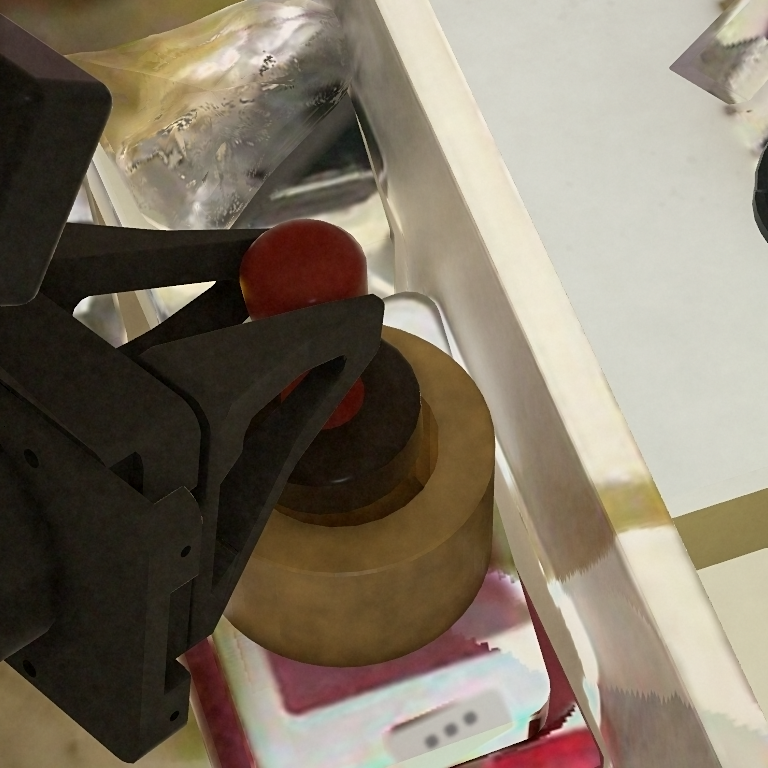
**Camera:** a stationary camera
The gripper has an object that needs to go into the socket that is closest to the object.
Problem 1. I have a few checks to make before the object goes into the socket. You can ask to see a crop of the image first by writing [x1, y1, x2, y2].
[100, 180, 560, 640]
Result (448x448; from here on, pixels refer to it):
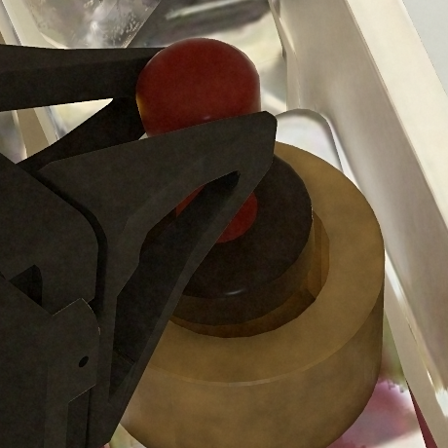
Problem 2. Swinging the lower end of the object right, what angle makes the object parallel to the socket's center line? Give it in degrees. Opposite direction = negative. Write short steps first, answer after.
Lower end at (222, 248)
50 mm back along its center line: (203, 126)
If it were straight, that would be at (215, 117)
The difference has a component of 11.8 px left
At about 4.55 px/mm, that's 11.8 / 4.55 = 2.6 mm
Its top leans asin(2.6 / 50) = 3° that way, so its lower end points right
=> -3
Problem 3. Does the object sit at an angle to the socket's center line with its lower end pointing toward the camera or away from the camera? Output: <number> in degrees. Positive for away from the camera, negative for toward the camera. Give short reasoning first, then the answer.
Lower end at (222, 248)
50 mm back along its center line: (203, 126)
If it were straight, that would be at (215, 117)
The difference has a component of 7.6 px toward the camera
At about 3.58 px/mm, that's 7.6 / 3.58 = 2.1 mm
Its top leans asin(2.1 / 50) = 2° that way, so its lower end points away from the camera
=> 2
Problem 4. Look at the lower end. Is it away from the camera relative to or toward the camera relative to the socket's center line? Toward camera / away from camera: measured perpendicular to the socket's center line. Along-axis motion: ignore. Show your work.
Lower end at (222, 248), socket at (232, 255)
Gap along the axis ≈ 5.2 mm
Pushed straight in, it lands at (223, 260)
Its miss has a component of 4.5 px toward the camera
Scale that way ≈ 3.44 px/mm
Offset = 4.5 / 3.44 = 1.3 mm
=> toward
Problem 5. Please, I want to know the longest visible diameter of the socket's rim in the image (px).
197
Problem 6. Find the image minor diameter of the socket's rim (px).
160
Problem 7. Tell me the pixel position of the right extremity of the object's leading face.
(315, 240)
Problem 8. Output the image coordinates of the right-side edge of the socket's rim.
(331, 250)
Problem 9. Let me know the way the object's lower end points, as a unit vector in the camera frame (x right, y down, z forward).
[0.07, 0.55, 0.83]
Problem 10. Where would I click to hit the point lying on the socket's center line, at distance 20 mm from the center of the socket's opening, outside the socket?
(230, 206)
